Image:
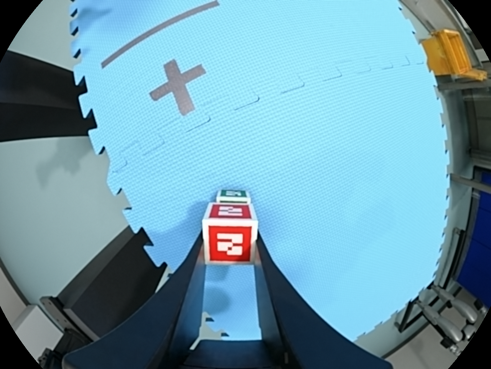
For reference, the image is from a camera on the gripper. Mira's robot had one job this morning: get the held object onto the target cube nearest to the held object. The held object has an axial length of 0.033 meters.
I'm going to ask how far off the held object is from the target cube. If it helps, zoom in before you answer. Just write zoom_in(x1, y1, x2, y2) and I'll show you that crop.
zoom_in(160, 150, 280, 270)
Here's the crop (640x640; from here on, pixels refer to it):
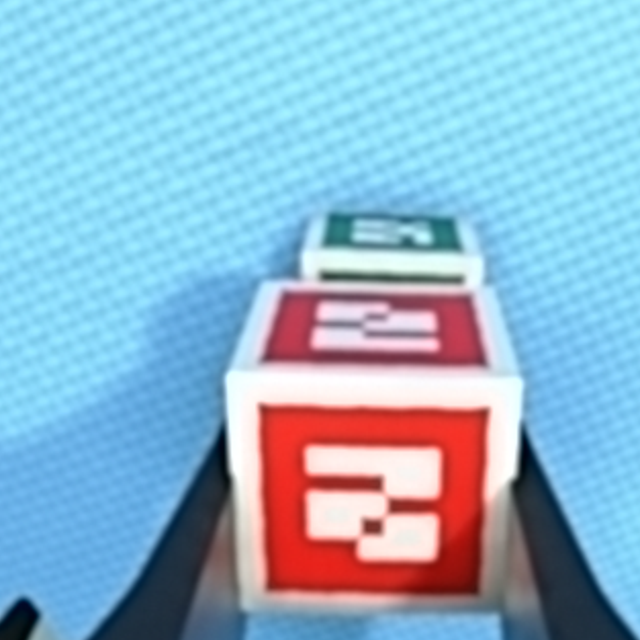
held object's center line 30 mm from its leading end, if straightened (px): (374, 492)
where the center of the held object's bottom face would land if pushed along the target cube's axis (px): (377, 301)
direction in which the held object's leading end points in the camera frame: [-0.06, -0.23, 0.97]
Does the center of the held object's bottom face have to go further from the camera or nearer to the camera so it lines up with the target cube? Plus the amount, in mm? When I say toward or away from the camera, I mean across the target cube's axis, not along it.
further, 7.6 mm
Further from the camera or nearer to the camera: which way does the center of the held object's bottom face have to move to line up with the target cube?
further
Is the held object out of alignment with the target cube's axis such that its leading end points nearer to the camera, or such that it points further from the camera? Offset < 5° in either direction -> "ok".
ok
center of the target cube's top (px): (389, 340)
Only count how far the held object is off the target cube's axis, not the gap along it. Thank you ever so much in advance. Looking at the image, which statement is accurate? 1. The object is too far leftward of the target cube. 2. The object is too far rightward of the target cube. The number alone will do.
1
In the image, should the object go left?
No
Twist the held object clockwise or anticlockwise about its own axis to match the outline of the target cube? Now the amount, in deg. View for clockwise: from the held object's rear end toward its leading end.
clockwise, 1°
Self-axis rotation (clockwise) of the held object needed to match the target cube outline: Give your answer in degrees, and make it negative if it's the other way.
1
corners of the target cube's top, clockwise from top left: (301, 251), (484, 258), (472, 423), (299, 417)
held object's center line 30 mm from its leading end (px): (373, 493)
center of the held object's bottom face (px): (375, 389)
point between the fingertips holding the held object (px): (367, 423)
